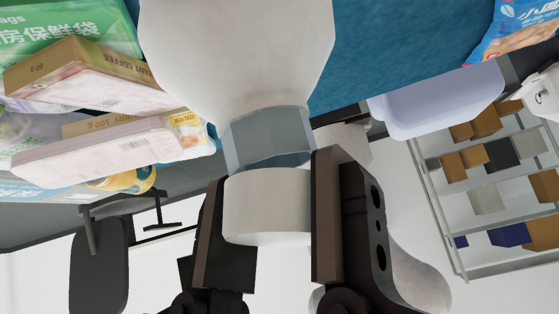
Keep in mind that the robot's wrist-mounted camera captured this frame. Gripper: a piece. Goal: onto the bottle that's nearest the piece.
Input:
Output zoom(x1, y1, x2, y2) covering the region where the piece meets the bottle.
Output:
zoom(210, 120, 370, 280)
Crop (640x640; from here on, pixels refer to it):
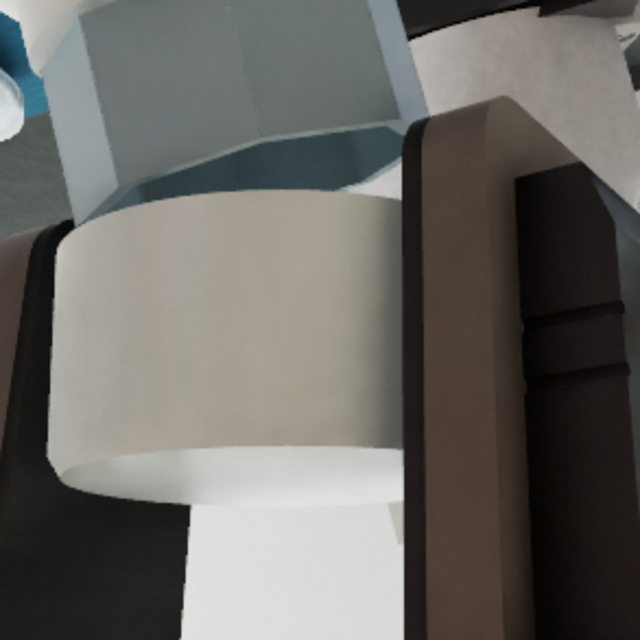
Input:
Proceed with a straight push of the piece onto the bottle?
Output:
Not yet. Tilt the piece's back end 14° right and 9° away from the camera, pivoting on its leading end. Then slide it straight on.
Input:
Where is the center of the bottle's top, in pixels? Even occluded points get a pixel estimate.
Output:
[258, 184]
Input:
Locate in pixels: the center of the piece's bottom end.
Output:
[279, 263]
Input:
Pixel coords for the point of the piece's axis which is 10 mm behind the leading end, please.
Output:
[279, 384]
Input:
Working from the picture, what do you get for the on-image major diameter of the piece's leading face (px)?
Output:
443
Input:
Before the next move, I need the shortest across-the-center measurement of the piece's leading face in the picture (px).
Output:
128
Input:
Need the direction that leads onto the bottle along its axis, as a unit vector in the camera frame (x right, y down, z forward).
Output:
[-0.25, -0.94, 0.23]
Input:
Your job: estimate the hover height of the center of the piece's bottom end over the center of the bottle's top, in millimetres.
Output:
6.7
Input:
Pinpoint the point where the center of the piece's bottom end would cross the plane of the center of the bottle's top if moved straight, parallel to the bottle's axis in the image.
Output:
[259, 185]
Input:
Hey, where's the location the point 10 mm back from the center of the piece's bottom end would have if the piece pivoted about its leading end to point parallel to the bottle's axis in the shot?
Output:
[310, 382]
